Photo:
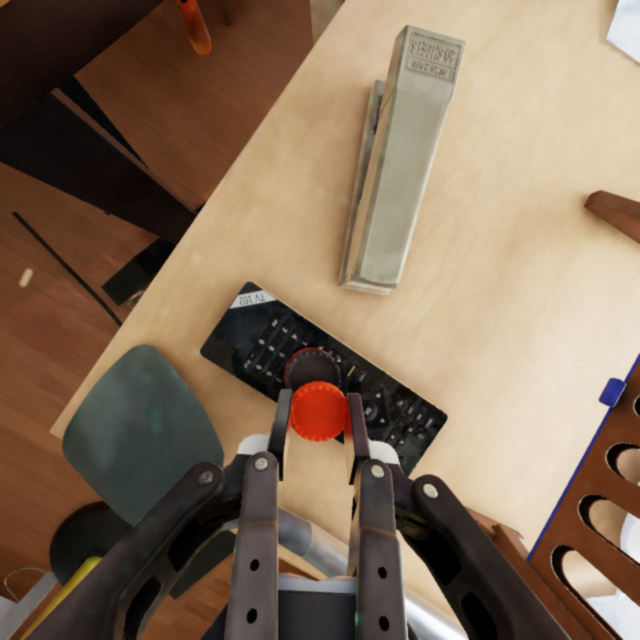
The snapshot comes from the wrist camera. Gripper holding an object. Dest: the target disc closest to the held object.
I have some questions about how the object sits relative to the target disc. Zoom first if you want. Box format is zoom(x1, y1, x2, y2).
zoom(200, 320, 380, 500)
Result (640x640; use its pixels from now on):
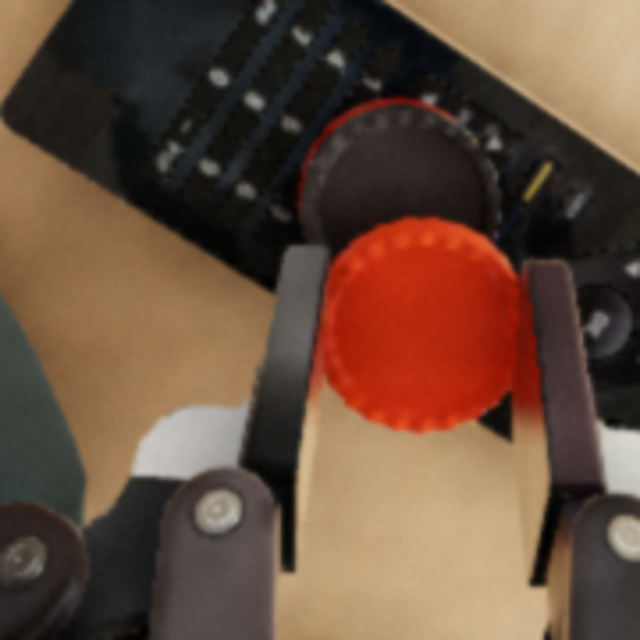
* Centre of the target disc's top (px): x=401, y=210
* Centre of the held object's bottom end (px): x=421, y=314
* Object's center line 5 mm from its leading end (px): x=421, y=330
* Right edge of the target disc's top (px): x=500, y=188
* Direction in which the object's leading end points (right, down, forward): [-0.01, -0.14, 0.99]
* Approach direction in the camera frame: [-0.09, -0.07, 0.99]
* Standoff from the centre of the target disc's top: 4.9 mm
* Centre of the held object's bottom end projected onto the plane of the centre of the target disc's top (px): x=418, y=302

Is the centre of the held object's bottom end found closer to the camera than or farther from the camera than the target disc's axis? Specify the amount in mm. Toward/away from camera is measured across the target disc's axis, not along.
15.8 mm farther

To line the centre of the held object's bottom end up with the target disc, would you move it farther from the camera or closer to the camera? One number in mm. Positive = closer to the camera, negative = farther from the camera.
15.8

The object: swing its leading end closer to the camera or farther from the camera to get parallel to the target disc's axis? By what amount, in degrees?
3 deg farther
